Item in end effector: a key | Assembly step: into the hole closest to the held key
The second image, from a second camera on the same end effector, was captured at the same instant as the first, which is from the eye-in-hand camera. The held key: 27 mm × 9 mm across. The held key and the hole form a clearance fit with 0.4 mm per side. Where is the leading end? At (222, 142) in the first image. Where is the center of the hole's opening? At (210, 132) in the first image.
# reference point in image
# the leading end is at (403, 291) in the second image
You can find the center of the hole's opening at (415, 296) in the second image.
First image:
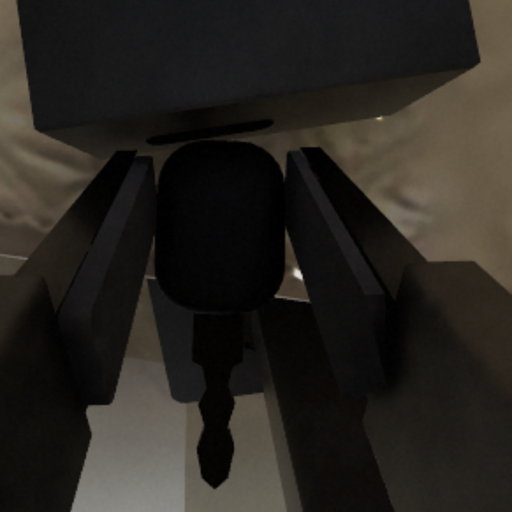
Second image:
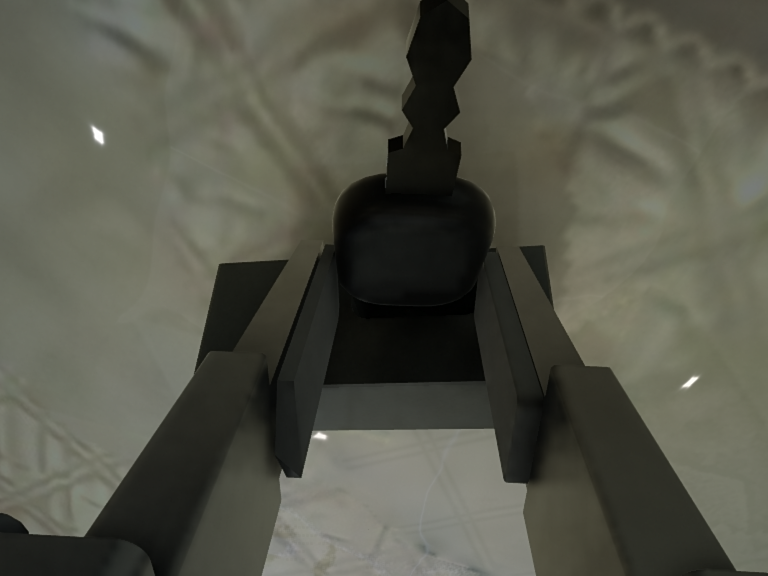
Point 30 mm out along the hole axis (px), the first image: (232, 269)
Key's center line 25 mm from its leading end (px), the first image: (219, 258)
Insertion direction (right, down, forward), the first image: [-0.16, -0.99, 0.04]
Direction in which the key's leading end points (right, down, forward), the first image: [0.02, -0.99, 0.14]
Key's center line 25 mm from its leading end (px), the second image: (413, 227)
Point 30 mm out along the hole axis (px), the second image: (398, 204)
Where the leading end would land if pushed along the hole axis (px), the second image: (404, 297)
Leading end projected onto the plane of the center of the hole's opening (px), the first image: (221, 131)
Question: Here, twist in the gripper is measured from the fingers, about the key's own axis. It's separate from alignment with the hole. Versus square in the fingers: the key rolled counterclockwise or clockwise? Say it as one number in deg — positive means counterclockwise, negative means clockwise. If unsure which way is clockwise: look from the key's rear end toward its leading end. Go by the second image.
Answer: 1
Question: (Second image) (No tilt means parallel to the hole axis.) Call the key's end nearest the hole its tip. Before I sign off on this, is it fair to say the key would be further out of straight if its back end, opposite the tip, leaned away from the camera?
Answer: No
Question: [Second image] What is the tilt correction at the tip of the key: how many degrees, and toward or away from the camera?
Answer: 7° toward the camera
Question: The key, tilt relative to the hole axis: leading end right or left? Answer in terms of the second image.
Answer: Left
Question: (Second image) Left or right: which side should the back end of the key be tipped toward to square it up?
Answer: Left
